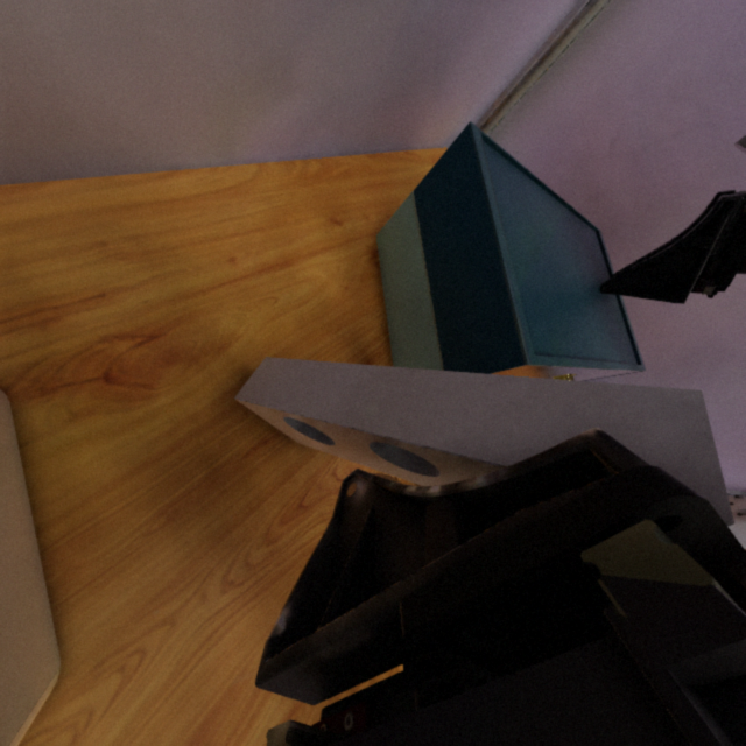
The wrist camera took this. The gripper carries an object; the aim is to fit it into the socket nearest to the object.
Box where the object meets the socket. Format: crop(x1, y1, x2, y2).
crop(330, 380, 470, 520)
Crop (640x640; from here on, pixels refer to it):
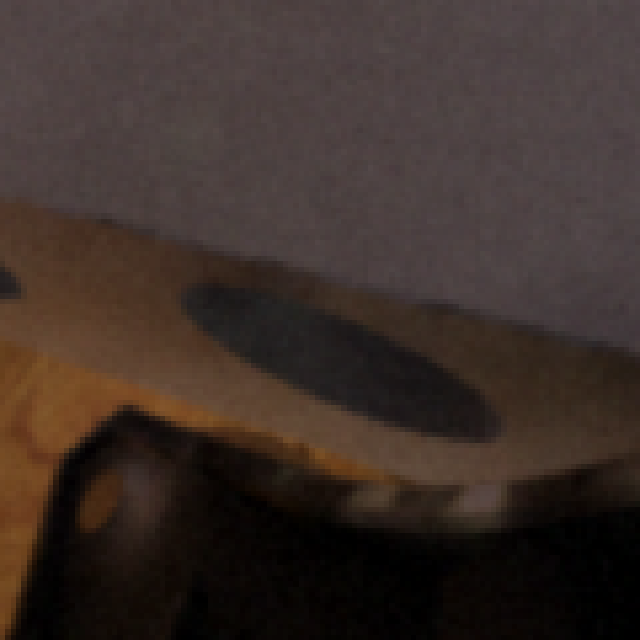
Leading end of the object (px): [301, 449]
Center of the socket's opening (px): [335, 366]
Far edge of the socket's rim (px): [323, 400]
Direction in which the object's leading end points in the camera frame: [0.52, -0.77, 0.37]
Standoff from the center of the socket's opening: 9.8 mm
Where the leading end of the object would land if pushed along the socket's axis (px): [329, 371]
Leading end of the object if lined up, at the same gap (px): [307, 446]
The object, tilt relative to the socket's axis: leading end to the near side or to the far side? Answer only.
Near side
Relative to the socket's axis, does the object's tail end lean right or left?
Left
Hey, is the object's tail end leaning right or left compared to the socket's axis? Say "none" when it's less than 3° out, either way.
Left
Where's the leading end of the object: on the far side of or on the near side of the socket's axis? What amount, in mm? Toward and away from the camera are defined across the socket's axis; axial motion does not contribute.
Hard to tell from this view: probably between 1.0 mm to the far side and 12.0 mm to the far side. A closer look or another angle would help.
